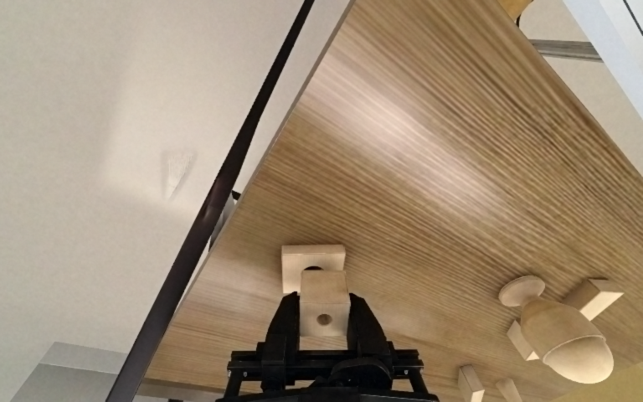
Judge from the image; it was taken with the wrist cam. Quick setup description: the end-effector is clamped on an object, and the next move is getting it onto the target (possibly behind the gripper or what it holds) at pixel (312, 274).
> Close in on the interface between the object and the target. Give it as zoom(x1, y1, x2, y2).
zoom(260, 230, 400, 370)
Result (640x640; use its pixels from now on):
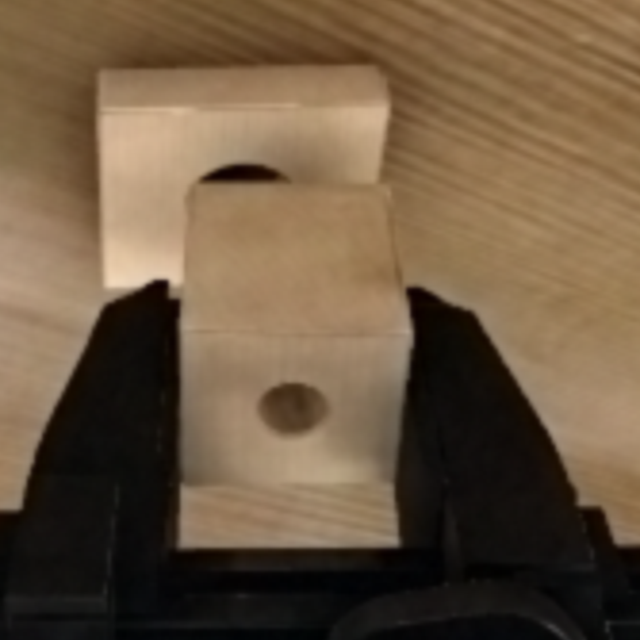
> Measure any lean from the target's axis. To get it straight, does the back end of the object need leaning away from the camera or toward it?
Away from the camera
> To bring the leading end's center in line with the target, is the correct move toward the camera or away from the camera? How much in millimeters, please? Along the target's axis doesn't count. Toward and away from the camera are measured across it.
toward, 1 mm
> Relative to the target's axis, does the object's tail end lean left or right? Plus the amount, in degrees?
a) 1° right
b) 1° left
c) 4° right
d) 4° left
d
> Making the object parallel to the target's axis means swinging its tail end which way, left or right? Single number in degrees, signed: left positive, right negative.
-4
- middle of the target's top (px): (240, 201)
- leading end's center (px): (286, 255)
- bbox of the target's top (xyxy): [94, 102, 393, 291]
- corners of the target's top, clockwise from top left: (94, 110), (393, 102), (365, 279), (102, 291)
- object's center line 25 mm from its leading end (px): (291, 384)
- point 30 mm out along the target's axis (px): (254, 366)
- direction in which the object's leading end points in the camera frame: [-0.02, -0.42, 0.91]
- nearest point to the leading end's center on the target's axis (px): (245, 257)
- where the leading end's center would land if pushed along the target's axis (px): (279, 199)
